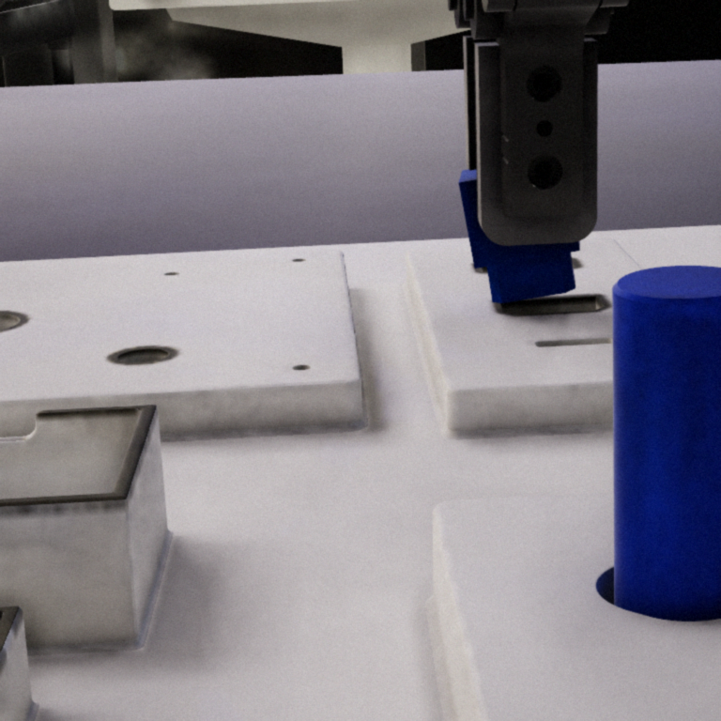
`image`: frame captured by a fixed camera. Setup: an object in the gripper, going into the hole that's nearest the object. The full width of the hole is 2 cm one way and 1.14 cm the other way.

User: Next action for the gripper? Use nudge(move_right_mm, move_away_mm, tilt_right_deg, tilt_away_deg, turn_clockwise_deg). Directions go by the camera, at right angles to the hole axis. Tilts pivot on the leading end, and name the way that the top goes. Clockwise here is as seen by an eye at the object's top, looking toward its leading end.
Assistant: nudge(3.5, 3.0, 8, 2, -9)
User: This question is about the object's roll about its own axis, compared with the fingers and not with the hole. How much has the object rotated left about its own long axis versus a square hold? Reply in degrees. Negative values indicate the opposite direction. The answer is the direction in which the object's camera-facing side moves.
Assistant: 9.4
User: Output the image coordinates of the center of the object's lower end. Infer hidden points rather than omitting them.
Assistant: [533, 293]
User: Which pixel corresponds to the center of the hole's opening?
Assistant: [551, 305]
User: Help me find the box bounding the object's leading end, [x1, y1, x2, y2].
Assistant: [492, 281, 575, 303]
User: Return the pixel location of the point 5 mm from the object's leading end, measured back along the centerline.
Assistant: [529, 269]
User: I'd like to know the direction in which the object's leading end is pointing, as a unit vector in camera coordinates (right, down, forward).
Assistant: [0.19, 0.94, 0.29]
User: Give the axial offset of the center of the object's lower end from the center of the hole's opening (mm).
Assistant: 3 mm
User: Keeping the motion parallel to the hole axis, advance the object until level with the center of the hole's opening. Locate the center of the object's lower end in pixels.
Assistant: [534, 309]
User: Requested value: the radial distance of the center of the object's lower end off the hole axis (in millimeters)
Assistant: 5 mm
